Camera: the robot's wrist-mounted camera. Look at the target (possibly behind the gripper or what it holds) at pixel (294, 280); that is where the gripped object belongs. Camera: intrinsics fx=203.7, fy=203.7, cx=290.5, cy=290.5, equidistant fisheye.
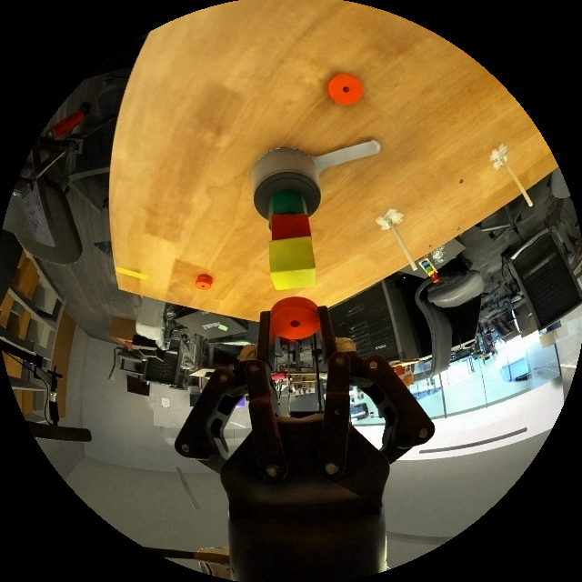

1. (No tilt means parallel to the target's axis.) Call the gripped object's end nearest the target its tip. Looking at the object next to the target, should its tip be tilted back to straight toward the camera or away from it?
Its tip should be tilted back toward the camera.

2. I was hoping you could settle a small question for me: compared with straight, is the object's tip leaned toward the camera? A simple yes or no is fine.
No

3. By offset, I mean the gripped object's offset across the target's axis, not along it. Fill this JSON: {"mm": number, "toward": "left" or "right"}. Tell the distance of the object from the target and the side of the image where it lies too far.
{"mm": 1.7, "toward": "left"}
